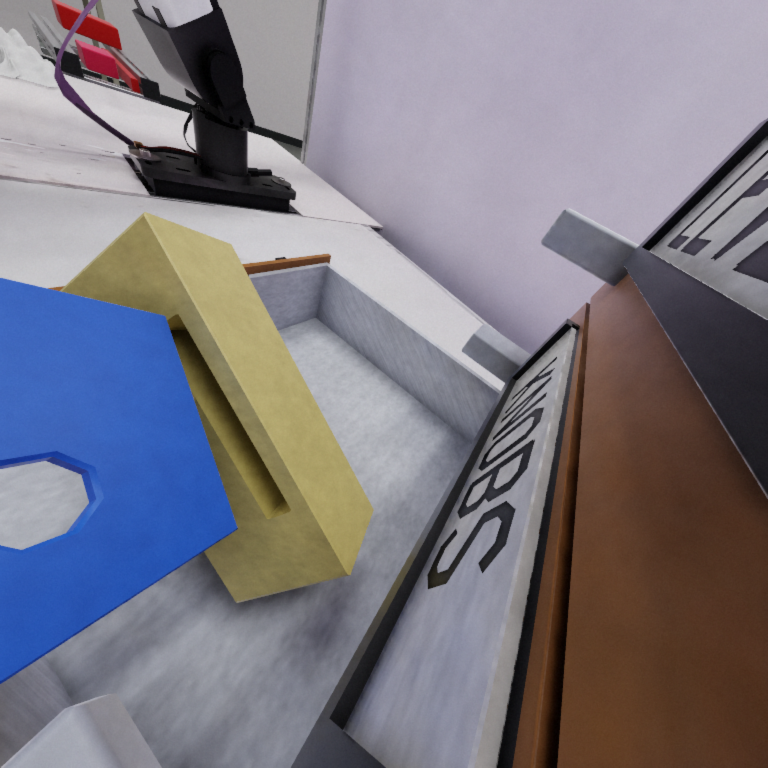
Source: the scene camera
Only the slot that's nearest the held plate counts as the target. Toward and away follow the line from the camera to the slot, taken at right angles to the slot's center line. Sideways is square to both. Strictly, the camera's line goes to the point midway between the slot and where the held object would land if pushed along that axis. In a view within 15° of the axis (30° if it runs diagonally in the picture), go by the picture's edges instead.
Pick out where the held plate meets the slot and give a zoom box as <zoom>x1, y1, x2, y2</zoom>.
<zoom>0, 190, 400, 590</zoom>
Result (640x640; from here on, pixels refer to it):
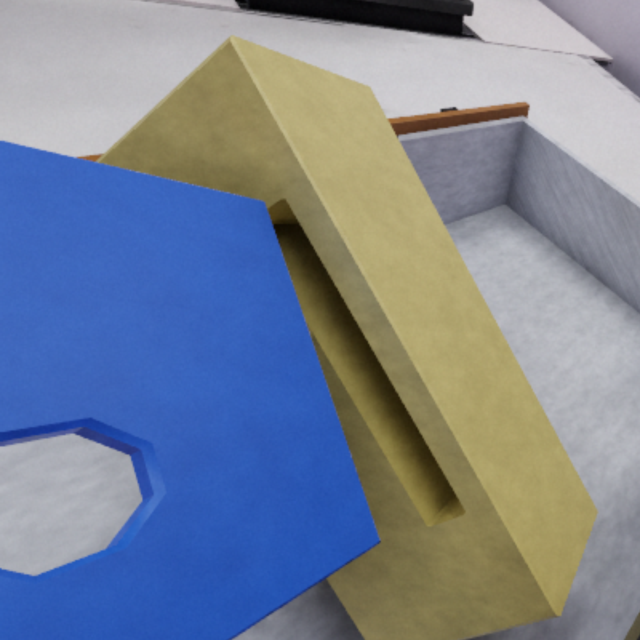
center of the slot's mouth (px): (360, 372)
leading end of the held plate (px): (314, 366)
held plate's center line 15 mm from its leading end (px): (186, 383)
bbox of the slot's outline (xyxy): [247, 196, 467, 527]
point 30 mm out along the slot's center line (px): (128, 479)
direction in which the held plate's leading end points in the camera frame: [0.27, 0.00, 0.96]
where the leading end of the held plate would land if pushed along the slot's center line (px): (358, 349)
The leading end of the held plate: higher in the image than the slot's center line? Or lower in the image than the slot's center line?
higher
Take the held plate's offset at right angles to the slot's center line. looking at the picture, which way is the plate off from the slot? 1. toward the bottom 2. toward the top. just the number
2
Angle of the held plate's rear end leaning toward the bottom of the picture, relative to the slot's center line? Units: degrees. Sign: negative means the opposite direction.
-13
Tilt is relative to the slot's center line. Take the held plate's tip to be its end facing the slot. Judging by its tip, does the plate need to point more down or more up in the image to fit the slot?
up
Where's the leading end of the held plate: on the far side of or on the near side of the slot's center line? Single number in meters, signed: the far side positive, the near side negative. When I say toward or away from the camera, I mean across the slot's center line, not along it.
-0.002
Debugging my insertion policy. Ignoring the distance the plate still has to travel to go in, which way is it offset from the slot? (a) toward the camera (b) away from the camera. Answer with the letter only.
a
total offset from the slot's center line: 0.004 m
